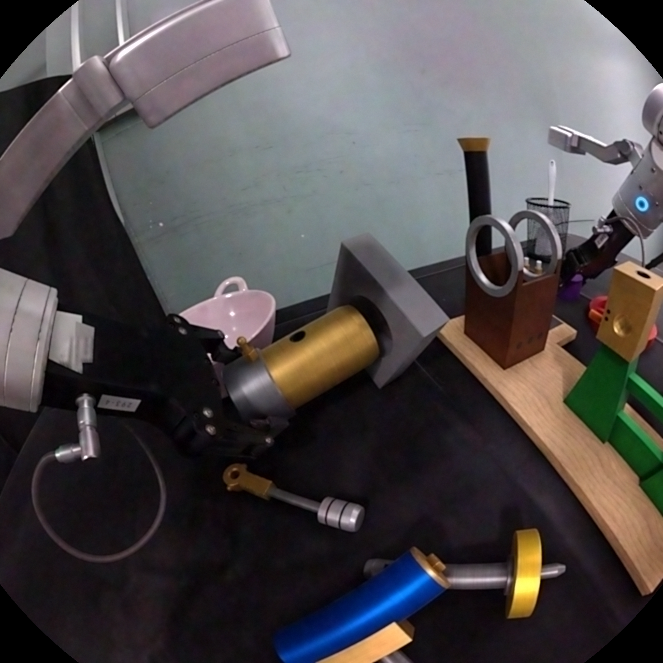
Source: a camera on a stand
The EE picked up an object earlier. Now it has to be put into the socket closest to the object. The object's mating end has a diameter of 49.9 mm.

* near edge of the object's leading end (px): [370, 327]

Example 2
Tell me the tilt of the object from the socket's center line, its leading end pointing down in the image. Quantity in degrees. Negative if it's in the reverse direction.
-1
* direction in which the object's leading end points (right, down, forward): [0.86, -0.48, 0.18]

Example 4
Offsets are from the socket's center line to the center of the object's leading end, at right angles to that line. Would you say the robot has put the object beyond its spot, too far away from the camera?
Yes

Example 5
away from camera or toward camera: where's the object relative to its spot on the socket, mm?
away from camera, 4.3 mm
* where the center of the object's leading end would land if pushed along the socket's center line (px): [367, 328]
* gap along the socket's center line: 5.0 mm
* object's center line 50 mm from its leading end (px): [305, 363]
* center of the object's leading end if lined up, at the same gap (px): [364, 329]
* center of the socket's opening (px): [369, 327]
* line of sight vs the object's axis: 74°
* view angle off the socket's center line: 62°
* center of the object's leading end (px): [362, 331]

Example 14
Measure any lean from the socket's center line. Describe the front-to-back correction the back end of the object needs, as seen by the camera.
Leaning toward the camera

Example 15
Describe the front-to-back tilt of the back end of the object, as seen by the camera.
Leaning away from the camera
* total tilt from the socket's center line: 11°
